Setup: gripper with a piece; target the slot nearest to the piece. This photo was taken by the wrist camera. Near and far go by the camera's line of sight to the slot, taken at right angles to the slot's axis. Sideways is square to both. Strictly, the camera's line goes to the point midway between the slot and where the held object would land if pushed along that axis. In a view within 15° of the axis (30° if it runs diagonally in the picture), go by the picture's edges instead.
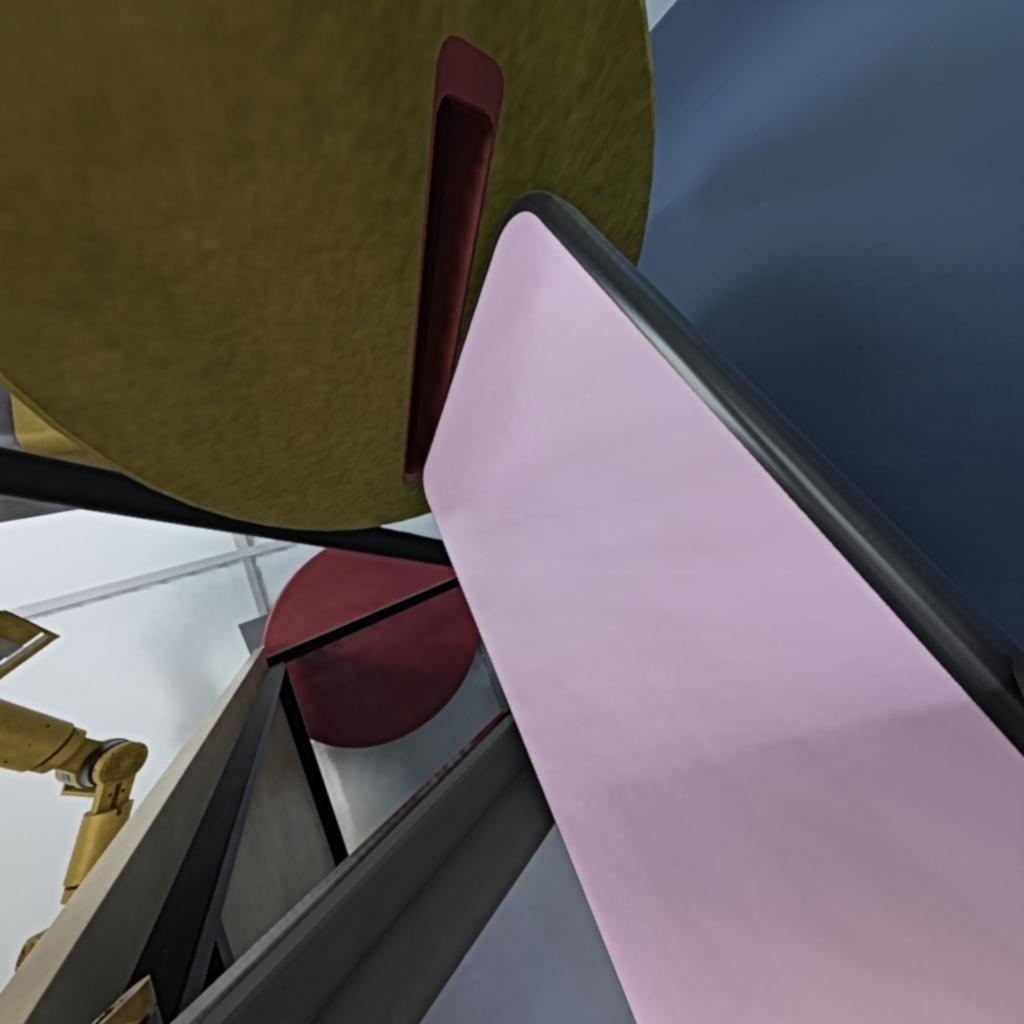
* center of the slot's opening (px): (435, 355)
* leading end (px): (462, 381)
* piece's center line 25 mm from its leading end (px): (506, 464)
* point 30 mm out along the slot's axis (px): (504, 438)
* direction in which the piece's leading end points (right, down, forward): [-0.42, -0.83, 0.36]
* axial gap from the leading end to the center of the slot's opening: 6.6 mm
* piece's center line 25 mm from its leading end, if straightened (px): (521, 450)
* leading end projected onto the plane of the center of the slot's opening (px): (449, 365)
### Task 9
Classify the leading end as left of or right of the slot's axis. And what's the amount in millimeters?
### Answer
right, 1.1 mm
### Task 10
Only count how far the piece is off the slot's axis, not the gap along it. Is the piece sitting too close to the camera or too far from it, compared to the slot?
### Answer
Too far
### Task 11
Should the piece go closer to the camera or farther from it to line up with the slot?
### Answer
Closer
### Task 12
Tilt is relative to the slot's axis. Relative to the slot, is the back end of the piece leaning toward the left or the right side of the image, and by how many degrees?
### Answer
Toward the left side, 9 degrees
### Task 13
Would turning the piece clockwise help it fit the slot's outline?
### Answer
No.
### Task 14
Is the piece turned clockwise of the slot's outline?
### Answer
Yes.
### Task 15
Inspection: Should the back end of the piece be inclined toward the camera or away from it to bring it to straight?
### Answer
The back end should be inclined 2° toward the camera.
